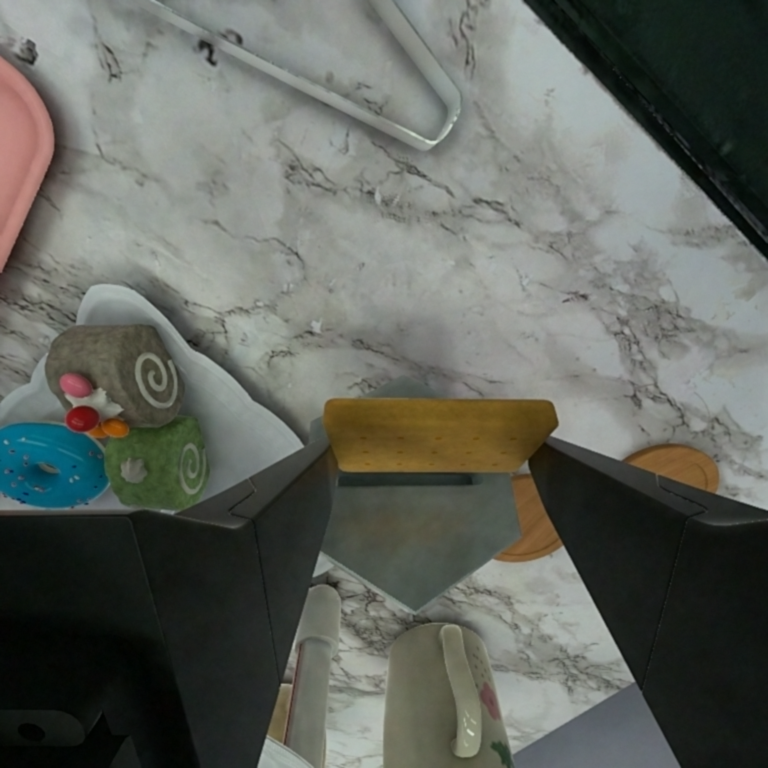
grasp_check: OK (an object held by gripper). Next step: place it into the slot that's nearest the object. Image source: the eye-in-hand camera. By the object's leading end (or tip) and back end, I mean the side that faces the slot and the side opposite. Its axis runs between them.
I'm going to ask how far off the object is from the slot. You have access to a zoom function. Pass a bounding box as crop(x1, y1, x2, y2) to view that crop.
crop(250, 240, 610, 600)
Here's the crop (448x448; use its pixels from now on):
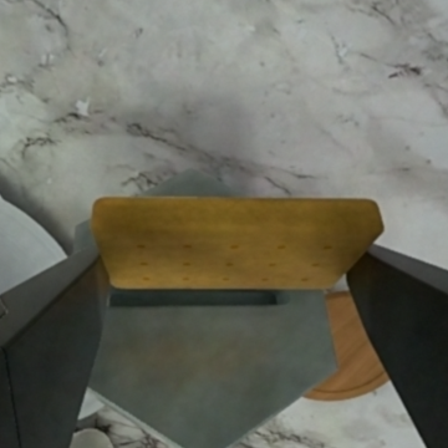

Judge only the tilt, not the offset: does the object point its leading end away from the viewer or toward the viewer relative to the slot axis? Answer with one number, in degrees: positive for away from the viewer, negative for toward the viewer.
-1

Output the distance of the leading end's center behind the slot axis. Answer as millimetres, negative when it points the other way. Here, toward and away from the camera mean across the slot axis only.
-3

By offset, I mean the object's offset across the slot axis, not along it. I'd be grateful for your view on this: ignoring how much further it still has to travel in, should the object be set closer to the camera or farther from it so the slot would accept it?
farther

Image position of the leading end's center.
[221, 276]

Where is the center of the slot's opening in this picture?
[197, 291]

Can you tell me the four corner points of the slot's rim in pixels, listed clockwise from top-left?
[104, 278], [287, 277], [291, 305], [103, 307]

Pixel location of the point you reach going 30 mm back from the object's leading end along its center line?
[238, 226]

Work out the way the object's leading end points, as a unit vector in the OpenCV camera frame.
[-0.01, 0.53, 0.85]

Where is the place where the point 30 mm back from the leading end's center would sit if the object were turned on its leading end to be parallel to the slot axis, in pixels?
[239, 229]

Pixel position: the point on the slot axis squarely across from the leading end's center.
[205, 261]

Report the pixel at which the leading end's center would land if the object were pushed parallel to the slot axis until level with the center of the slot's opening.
[210, 305]
